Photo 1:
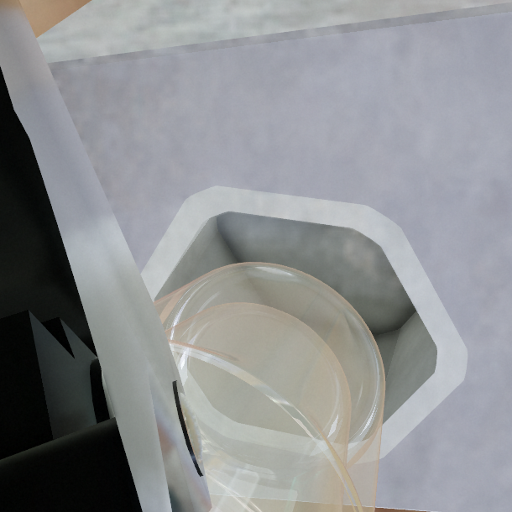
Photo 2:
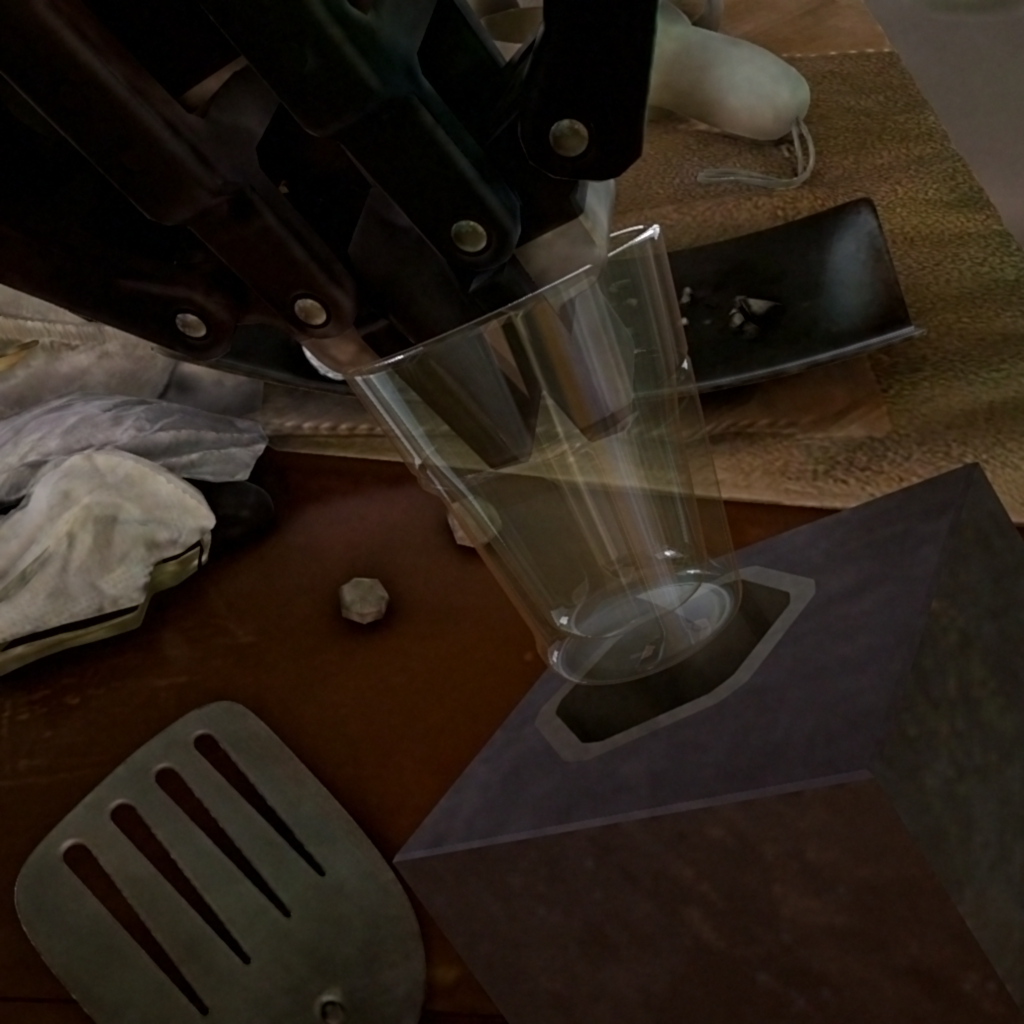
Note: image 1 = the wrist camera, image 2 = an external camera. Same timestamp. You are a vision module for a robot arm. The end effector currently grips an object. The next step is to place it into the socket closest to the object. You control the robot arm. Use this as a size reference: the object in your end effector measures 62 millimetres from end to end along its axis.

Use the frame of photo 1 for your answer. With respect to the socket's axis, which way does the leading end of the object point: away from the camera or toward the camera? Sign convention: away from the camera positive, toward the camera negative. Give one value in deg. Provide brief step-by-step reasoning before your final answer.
Leading end at (272, 366)
20 mm back along its center line: (228, 432)
If it were straight, that would be at (231, 454)
The difference has a component of 16.8 px toward the camera
At about 5.02 px/mm, that's 16.8 / 5.02 = 3.3 mm
Its tail end leans asin(3.3 / 20) = 9° that way, so its leading end points away from the camera
So: 9

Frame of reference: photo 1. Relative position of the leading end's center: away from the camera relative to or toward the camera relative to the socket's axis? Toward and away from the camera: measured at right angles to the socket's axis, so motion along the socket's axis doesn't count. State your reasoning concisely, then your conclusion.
Photo 1: leading end at (272, 366), socket at (289, 334)
Photo 2: leading end at (645, 628), socket at (667, 655)
Let g be the gap along the axis, d the offset away from photo 1's camera, and s the offset to the right in photo 1
s ≈ -0.4 mm
In photo 1 it looks 5.6 mm out along the axis: 0.64 g + 0.77 d = 5.6
In photo 2 it looks 5.8 mm out along the axis: 0.94 g + 0.32 d - 0.13 s = 5.8
Solving: g = 5.1 mm, d = 3.1 mm
So: Away

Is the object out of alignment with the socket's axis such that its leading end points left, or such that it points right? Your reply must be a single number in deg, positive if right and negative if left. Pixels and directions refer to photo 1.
5
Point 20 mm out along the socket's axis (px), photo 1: (251, 417)
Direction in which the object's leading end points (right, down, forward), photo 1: [0.35, -0.34, 0.88]
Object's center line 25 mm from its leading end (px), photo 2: (589, 502)
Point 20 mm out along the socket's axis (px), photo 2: (605, 559)
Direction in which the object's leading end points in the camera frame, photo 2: [0.41, 0.87, 0.27]
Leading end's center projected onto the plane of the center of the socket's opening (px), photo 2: (661, 652)
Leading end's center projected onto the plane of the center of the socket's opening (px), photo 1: (281, 346)

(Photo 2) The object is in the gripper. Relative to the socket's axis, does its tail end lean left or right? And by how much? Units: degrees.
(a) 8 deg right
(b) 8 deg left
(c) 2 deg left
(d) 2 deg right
a

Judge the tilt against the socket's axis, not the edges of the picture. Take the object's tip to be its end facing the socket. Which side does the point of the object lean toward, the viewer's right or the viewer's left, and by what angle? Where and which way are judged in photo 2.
The viewer's left, 8°

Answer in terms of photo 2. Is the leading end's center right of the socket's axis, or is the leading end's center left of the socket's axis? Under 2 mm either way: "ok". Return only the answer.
ok
